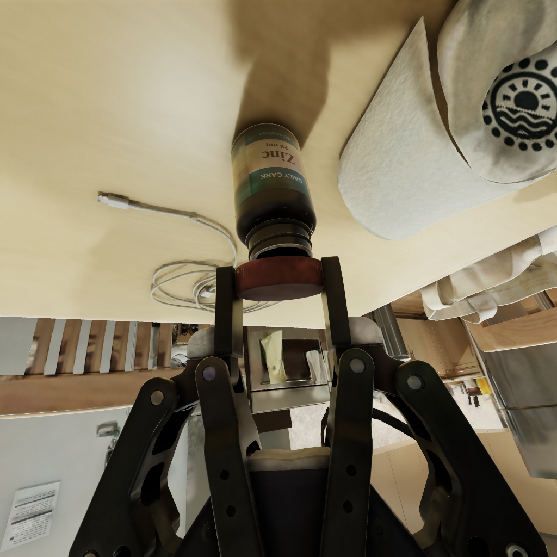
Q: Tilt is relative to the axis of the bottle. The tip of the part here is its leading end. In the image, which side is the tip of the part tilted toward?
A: Right

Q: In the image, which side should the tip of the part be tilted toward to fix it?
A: Left

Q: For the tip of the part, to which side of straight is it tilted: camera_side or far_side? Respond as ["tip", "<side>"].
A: ["tip", "camera_side"]

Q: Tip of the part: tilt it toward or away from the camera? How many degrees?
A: Away, 12°

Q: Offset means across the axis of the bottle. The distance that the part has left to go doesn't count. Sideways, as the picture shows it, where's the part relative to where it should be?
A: Too far left

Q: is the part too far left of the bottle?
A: yes

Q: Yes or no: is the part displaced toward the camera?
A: Yes

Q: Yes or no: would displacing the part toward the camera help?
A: No
